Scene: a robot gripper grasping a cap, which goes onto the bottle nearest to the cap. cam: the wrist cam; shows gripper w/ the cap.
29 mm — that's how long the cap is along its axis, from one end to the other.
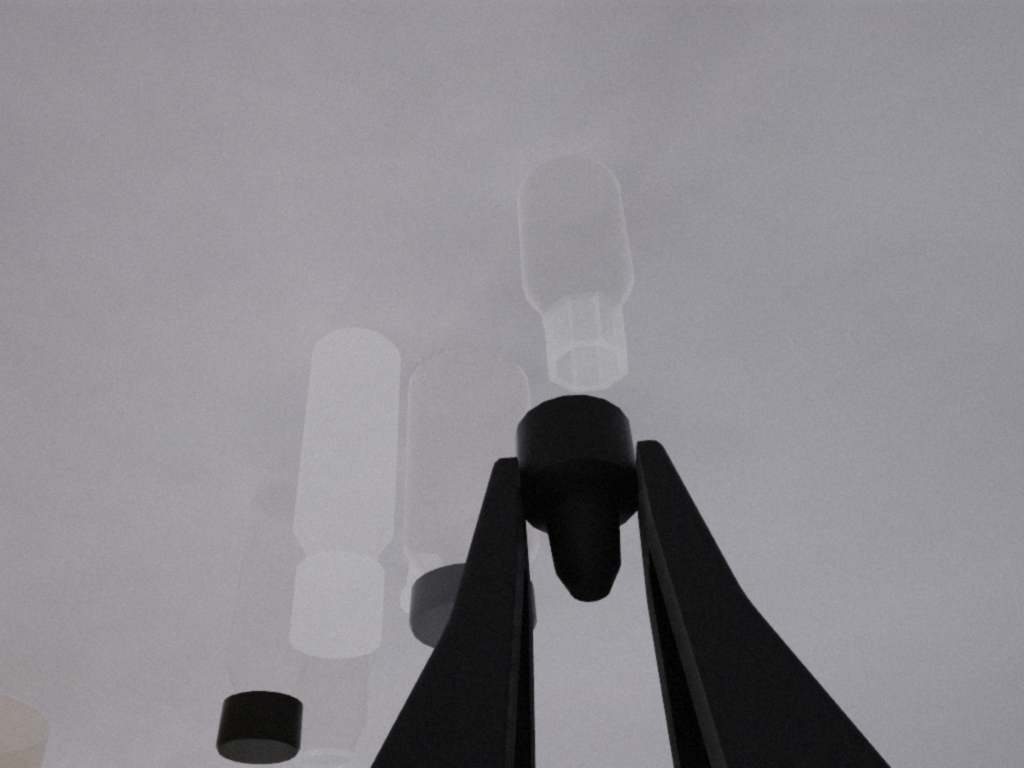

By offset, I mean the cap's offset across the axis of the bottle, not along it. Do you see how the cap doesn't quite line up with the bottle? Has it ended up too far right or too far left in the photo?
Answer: It's ended up too far left.
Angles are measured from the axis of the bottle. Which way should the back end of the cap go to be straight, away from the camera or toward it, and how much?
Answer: Away from the camera, 8 degrees.
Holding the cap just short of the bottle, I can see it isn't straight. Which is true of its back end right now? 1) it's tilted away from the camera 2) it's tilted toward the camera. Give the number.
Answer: 2
